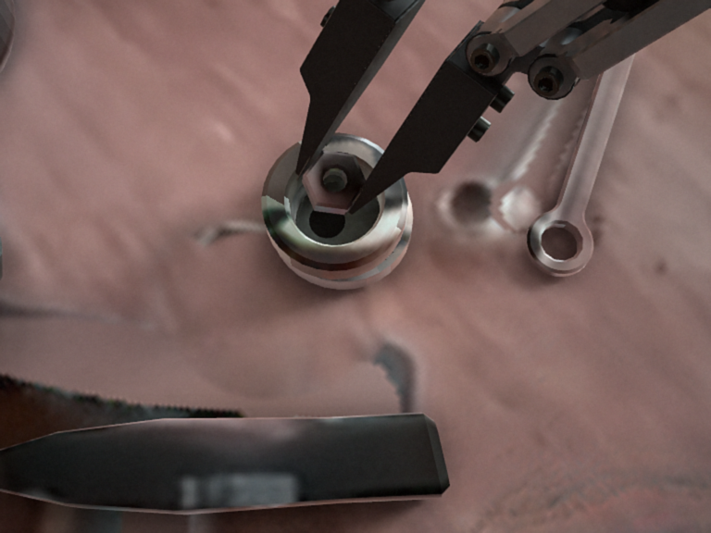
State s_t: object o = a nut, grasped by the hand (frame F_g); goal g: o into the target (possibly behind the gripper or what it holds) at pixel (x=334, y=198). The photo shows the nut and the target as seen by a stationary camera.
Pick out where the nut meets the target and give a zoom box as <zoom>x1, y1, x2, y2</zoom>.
<zoom>250, 70, 460, 280</zoom>
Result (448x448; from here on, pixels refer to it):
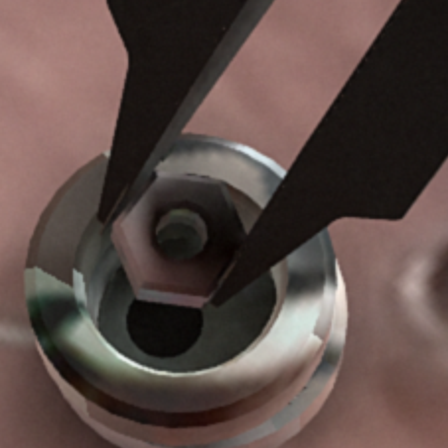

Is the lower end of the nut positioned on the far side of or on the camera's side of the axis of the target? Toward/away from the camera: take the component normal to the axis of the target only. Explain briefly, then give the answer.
Leading end at (177, 247), target at (180, 273)
Gap along the axis ≈ 4.4 mm
Pushed straight in, it lands at (178, 260)
Its miss has a component of 12.9 px away from the camera
Scale that way ≈ 7.81 px/mm
Offset = 12.9 / 7.81 = 1.7 mm
Answer: Far side

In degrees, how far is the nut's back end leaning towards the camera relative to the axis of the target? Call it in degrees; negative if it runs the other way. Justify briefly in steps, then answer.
If it were straight, the nut would be seen about 20° from end-on
It's seen about 10° from end-on
Its back end leans 20 - 10 = 10° towards the camera, so its leading end points away from the camera
Answer: 10

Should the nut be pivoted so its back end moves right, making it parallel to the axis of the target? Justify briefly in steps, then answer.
Leading end at (177, 247)
10 mm back along its center line: (181, 232)
If it were straight, that would be at (176, 217)
The difference has a component of 4.8 px right
At about 8.74 px/mm, that's 4.8 / 8.74 = 0.5 mm
Its back end leans asin(0.5 / 10) = 3° that way, so its leading end points left
Answer: No

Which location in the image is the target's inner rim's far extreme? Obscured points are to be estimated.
(175, 175)

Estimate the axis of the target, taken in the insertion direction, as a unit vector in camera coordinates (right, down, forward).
[-0.01, 0.27, 0.96]

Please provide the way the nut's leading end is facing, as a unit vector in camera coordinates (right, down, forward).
[-0.07, 0.10, 0.99]
